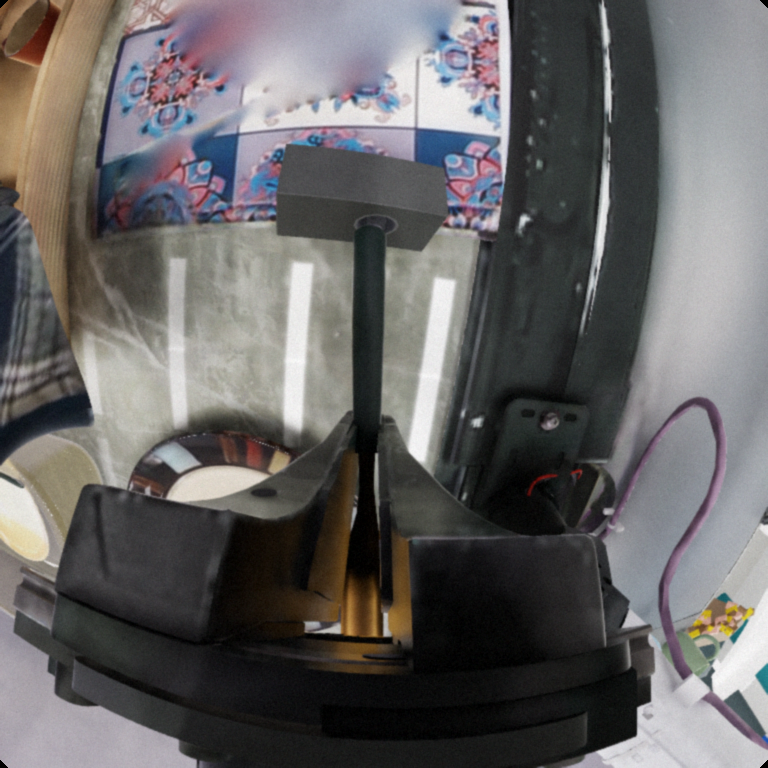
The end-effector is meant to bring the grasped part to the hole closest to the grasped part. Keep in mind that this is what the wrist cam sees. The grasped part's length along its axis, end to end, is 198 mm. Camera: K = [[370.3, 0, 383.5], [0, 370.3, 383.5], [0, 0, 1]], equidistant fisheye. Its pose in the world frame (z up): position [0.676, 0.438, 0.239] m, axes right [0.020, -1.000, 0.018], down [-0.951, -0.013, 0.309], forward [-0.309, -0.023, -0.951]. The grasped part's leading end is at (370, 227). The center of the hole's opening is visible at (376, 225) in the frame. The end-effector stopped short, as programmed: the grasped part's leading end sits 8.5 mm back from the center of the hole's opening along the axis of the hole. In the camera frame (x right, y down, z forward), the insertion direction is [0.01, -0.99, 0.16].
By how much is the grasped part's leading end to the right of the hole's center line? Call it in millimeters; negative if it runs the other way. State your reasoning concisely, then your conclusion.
Leading end at (370, 227), hole at (376, 225)
Gap along the axis ≈ 8.5 mm
Pushed straight in, it lands at (370, 211)
Its miss has a component of 5.8 px to the left
Scale that way ≈ 2.31 px/mm
Offset = 5.8 / 2.31 = 2.5 mm
Answer: -2.5

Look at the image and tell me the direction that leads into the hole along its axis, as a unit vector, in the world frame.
[0.89, 0.00, -0.45]

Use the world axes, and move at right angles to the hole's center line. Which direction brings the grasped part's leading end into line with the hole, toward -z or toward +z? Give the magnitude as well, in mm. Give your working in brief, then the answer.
Move to the right ≈ 2.5 mm, along [-0.01, -1.00, -0.01]
Move further from the camera ≈ 10.7 mm, along [-0.45, 0.02, -0.89]
z: 2.5 × -0.01 + 10.7 × -0.89 = -9.5 mm
Answer: 9.5 mm -z

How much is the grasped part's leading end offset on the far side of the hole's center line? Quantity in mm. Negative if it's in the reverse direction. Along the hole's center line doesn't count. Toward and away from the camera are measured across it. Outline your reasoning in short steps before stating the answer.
Leading end at (370, 227), hole at (376, 225)
Gap along the axis ≈ 8.5 mm
Pushed straight in, it lands at (370, 211)
Its miss has a component of 13.6 px nearer to the camera
Scale that way ≈ 1.27 px/mm
Offset = 13.6 / 1.27 = 10.7 mm
Answer: -10.7

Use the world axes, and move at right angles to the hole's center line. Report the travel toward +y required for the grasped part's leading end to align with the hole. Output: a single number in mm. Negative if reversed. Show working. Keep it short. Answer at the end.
Move to the right ≈ 2.5 mm, along [-0.01, -1.00, -0.01]
Move further from the camera ≈ 10.7 mm, along [-0.45, 0.02, -0.89]
y: 2.5 × -1.0 + 10.7 × 0.02 = -2.3 mm
Answer: -2.3

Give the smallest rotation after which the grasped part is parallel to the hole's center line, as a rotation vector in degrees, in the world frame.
[0, 0, 0]

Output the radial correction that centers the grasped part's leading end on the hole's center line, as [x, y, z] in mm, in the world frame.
[-4.9, -2.4, -9.6]

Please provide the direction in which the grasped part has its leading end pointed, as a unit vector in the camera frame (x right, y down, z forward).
[0.01, -0.99, 0.16]

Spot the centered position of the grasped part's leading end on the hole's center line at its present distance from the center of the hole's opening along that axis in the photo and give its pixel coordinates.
(375, 241)
